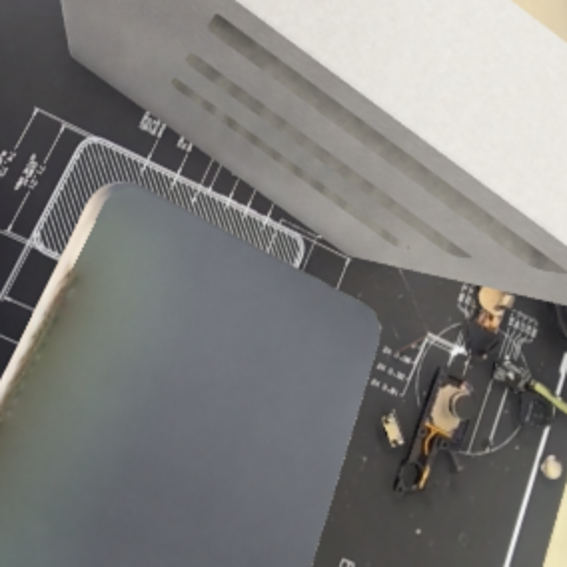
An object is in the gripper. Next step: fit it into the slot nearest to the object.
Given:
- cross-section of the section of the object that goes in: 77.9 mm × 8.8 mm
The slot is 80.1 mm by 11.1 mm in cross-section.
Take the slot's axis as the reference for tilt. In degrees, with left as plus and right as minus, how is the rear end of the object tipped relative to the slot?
-11°
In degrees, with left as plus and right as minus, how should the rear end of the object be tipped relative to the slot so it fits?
+11°
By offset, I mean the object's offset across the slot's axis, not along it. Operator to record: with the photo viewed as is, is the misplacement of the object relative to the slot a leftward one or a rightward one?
Leftward
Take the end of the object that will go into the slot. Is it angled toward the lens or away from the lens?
Away from the lens
